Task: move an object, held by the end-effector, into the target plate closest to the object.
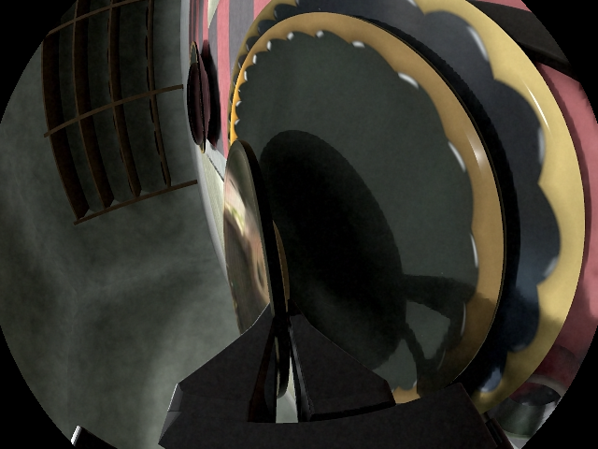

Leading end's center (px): (269, 267)
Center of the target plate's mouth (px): (283, 233)
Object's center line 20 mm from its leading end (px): (247, 270)
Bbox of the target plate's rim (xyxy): [232, 26, 478, 395]
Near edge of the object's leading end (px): (288, 265)
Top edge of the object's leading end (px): (262, 214)
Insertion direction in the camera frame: [0.86, -0.28, 0.42]
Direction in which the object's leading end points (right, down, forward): [0.91, -0.07, 0.41]
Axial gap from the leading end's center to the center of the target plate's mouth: 1.4 cm
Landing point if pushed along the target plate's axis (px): (282, 262)
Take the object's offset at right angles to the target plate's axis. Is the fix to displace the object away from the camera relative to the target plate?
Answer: No
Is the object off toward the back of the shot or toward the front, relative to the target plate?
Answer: Toward the back
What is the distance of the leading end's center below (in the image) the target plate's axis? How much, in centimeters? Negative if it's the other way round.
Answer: 2.3
